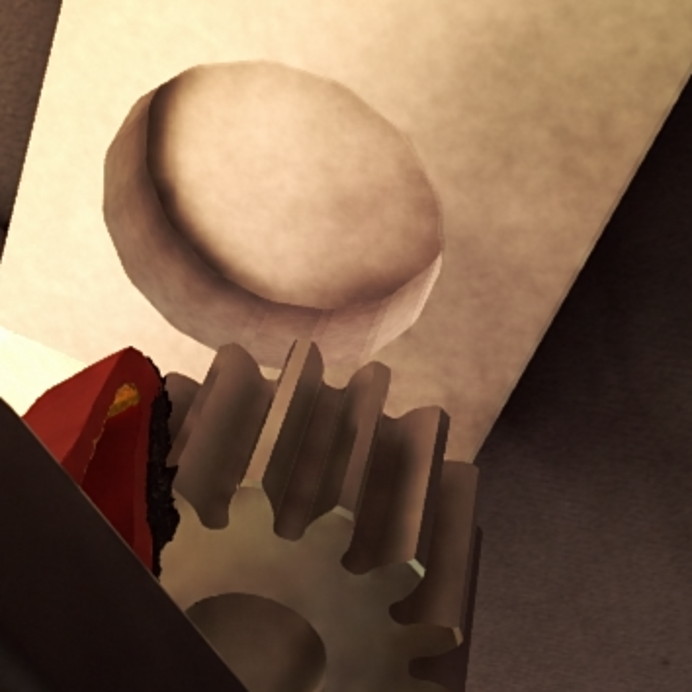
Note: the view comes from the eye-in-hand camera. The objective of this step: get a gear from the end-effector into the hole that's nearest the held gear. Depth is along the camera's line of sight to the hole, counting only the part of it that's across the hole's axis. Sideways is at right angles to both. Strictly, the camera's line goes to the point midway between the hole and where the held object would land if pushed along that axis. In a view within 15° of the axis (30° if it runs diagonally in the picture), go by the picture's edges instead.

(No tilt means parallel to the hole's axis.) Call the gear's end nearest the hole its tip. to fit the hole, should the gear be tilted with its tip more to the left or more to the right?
right
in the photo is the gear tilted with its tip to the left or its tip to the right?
left
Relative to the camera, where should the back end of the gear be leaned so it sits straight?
Away from the camera
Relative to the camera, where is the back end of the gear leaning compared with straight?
Toward the camera
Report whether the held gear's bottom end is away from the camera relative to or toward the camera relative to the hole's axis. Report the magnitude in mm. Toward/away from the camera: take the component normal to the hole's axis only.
Away, 17 mm
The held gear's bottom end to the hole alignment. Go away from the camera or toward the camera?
Toward
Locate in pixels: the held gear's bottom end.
(300, 493)
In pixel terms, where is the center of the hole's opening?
(267, 225)
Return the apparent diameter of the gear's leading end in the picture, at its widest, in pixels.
368 px
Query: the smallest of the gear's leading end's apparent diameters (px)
284 px
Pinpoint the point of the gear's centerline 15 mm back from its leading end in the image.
(273, 582)
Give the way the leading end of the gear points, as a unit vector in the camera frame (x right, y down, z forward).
[0.17, -0.46, 0.87]
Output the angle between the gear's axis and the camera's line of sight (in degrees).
40°
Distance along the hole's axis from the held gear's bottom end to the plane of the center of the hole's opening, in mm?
22 mm
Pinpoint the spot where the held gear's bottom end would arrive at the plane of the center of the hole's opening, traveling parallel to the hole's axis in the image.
(344, 383)
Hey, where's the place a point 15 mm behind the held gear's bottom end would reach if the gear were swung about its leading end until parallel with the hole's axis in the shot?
(264, 586)
